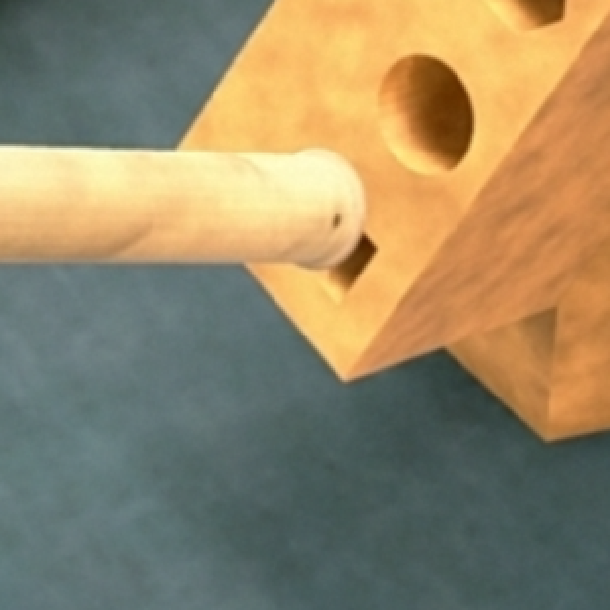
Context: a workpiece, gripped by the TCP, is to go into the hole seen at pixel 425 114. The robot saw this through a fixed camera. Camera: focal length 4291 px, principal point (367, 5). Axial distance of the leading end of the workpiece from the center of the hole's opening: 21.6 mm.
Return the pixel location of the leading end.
(315, 209)
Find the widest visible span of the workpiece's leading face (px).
121
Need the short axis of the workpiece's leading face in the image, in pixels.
100
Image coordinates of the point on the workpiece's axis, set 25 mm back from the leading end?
(212, 207)
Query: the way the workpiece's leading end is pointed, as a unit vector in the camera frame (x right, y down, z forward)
[0.55, 0.05, 0.83]
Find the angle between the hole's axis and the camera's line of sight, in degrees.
40
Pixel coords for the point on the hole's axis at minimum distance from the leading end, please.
(330, 142)
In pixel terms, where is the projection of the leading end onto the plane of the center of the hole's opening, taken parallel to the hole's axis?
(410, 180)
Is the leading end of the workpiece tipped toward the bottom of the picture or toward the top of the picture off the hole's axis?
down
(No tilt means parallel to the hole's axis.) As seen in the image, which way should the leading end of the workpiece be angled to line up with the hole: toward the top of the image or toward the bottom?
top
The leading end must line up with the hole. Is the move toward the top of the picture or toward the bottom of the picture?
up
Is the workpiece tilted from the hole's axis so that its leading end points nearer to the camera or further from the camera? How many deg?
9° further
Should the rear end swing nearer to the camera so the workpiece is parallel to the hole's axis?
no
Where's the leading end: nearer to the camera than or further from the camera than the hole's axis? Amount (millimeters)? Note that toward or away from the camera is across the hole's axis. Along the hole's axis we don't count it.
6.2 mm further
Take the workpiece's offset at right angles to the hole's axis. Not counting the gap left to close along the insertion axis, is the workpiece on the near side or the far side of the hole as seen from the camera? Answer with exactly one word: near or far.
far
